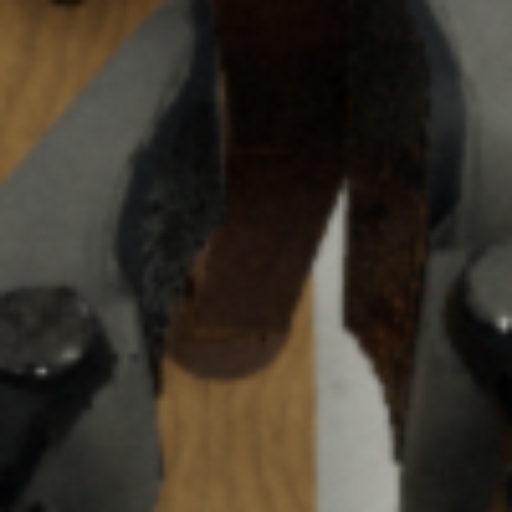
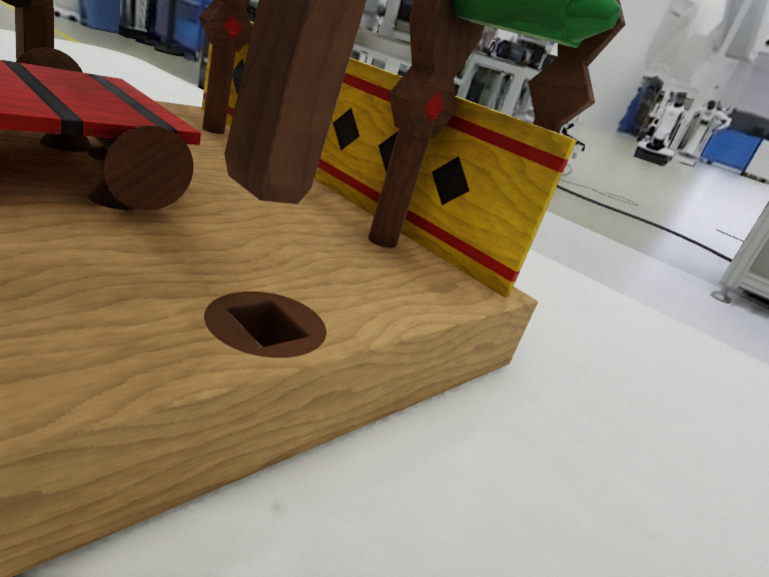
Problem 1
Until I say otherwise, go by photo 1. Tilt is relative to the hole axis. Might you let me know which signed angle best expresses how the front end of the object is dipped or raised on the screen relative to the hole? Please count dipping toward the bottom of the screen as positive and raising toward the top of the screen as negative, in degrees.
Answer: +5°

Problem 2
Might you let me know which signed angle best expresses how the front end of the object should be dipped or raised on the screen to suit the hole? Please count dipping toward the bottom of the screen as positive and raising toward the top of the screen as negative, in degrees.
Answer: -5°

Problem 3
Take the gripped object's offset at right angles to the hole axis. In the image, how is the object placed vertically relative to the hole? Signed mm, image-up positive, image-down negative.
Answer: -8.0 mm
